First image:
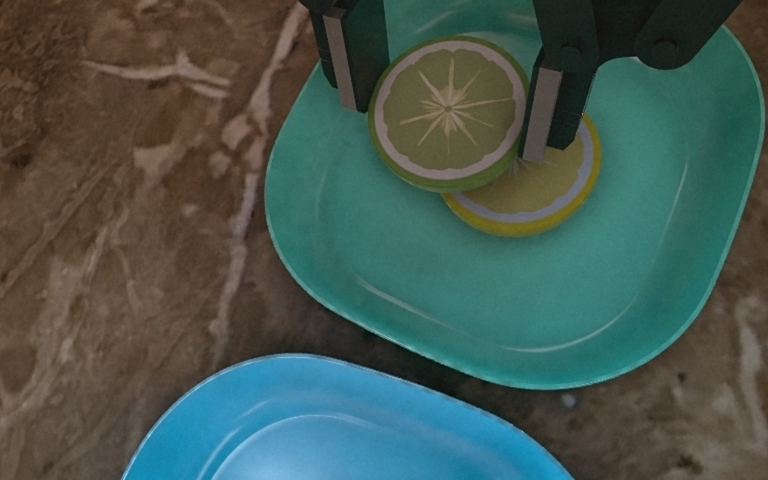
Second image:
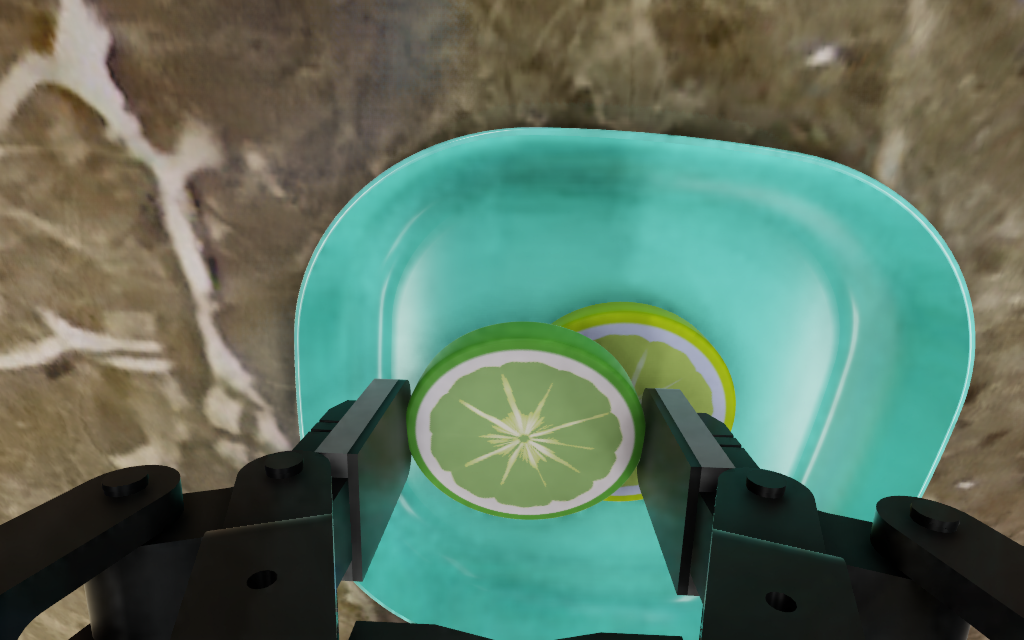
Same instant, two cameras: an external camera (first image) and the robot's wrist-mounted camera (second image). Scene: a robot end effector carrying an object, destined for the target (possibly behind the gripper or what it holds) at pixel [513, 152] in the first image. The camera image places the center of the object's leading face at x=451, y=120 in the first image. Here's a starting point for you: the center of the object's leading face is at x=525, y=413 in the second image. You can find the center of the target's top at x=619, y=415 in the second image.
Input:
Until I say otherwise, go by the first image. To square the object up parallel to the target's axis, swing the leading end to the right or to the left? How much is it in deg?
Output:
Left, 1°

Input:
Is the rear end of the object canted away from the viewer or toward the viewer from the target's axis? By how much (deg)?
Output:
Toward, 6°

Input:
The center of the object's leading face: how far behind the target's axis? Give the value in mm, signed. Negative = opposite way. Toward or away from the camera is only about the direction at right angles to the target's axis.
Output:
+11

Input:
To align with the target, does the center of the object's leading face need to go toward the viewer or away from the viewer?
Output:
Toward
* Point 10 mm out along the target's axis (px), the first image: x=514, y=136
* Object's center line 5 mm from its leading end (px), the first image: x=449, y=113
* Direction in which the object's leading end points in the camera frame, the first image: [0.22, 0.25, 0.94]
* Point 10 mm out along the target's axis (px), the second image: x=623, y=442
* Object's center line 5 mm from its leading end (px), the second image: x=524, y=428
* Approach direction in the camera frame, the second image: [0.08, -0.42, 0.90]
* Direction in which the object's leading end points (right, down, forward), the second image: [0.06, -0.52, 0.85]
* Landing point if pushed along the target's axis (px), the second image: x=526, y=400
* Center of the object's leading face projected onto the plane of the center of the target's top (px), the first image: x=452, y=128
